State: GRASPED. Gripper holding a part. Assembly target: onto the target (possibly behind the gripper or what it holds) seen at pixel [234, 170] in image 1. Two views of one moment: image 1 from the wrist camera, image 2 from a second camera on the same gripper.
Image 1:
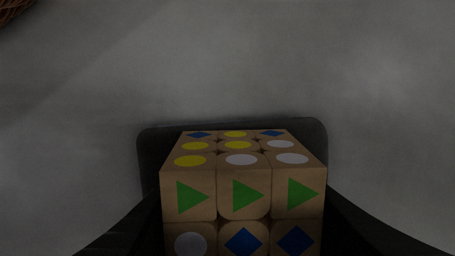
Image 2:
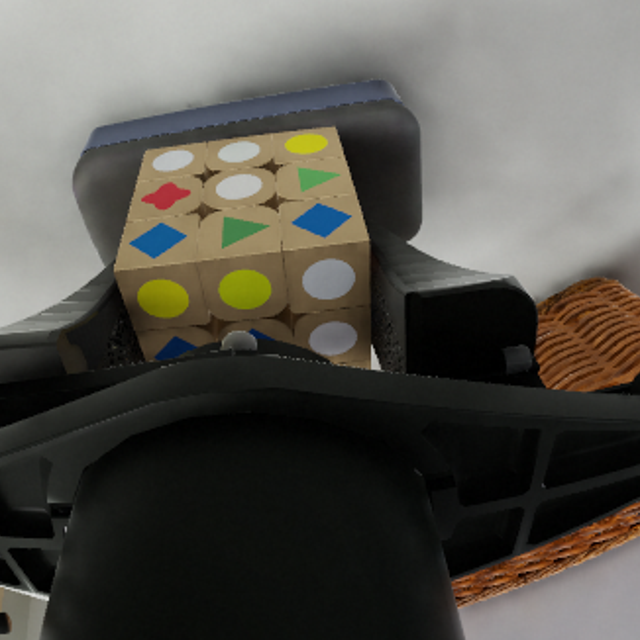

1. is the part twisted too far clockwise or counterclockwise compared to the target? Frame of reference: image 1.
clockwise

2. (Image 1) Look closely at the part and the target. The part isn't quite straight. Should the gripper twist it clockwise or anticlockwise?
anticlockwise

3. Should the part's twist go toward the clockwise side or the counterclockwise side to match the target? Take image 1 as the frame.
counterclockwise

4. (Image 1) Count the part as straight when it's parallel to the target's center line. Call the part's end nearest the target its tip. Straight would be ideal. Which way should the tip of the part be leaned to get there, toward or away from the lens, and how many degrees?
Away from the lens, 5°

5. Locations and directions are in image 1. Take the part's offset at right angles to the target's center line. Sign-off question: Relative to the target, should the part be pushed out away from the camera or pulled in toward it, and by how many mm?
In toward the camera, 2.4 mm

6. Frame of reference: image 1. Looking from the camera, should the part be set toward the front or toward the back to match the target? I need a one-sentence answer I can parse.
It should be set toward the front.

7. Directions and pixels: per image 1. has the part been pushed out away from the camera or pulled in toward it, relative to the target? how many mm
pushed out away from the camera, 2.4 mm
